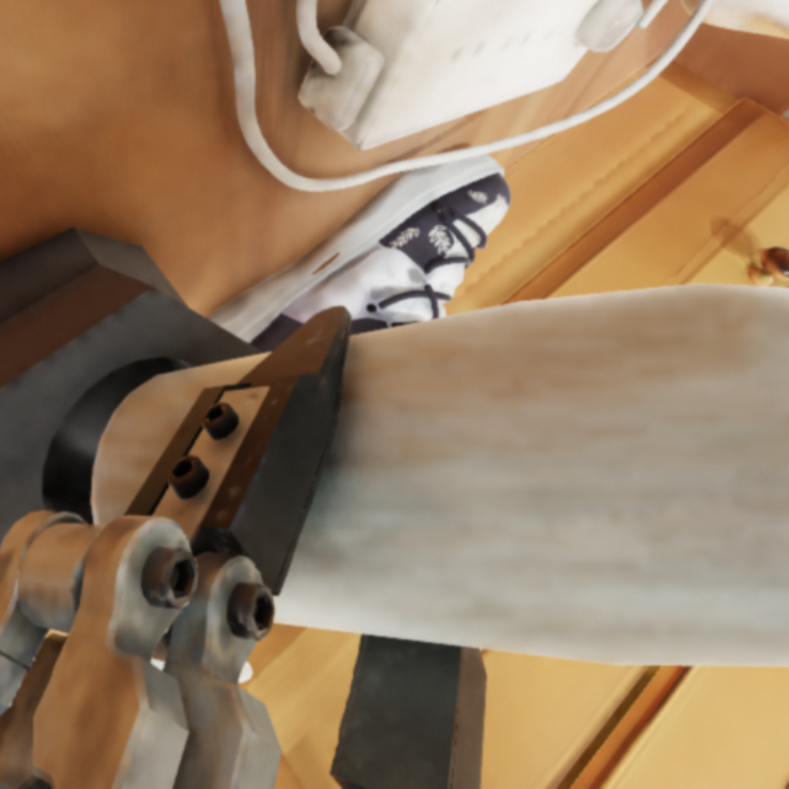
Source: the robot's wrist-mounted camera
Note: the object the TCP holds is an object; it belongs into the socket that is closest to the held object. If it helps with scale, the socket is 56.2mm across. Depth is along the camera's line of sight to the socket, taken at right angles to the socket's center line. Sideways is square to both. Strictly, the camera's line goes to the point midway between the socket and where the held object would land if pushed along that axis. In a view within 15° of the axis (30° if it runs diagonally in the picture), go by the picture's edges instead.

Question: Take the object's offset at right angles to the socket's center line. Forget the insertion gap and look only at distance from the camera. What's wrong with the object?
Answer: Too far from the camera.

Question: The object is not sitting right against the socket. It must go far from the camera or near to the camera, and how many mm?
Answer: Near to the camera, by 0.8 mm.

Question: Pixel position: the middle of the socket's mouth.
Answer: (144, 456)

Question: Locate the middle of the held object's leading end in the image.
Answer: (171, 481)

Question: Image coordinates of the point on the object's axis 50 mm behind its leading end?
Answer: (342, 472)

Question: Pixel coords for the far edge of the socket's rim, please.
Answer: (197, 507)

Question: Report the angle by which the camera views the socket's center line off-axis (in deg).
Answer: 38 deg

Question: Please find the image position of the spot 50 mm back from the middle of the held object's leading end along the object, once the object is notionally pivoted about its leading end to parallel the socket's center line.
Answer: (301, 607)
